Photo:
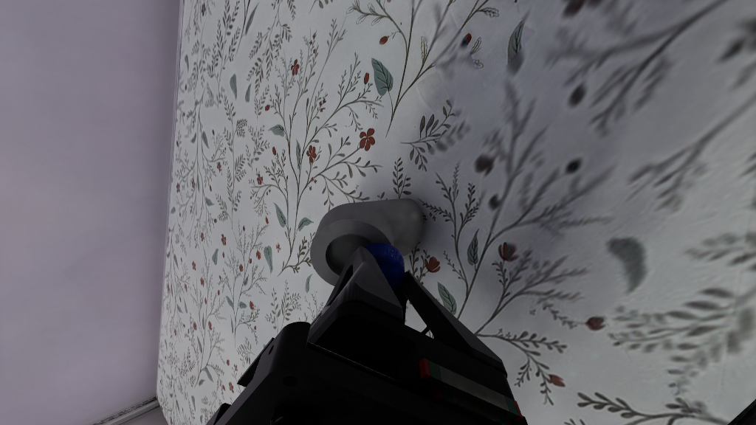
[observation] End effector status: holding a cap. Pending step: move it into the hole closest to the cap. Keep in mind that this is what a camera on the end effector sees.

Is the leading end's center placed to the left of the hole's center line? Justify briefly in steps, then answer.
Leading end at (379, 263), hole at (352, 257)
Gap along the axis ≈ 1.8 mm
Pushed straight in, it lands at (379, 261)
Its miss has a component of 27.1 px to the right
Scale that way ≈ 1.66 px/mm
Offset = 27.1 / 1.66 = 16.3 mm
Answer: No
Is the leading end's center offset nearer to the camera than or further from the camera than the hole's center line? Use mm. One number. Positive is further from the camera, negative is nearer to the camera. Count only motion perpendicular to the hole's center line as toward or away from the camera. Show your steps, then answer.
Leading end at (379, 263), hole at (352, 257)
Gap along the axis ≈ 1.8 mm
Pushed straight in, it lands at (379, 261)
Its miss has a component of 2.0 px further from the camera
Scale that way ≈ 1.39 px/mm
Offset = 2.0 / 1.39 = 1.4 mm
Answer: 1.4
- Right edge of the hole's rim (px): (378, 259)
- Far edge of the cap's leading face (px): (376, 282)
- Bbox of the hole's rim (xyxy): [325, 234, 378, 278]
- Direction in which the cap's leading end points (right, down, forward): [0.00, -0.48, 0.87]
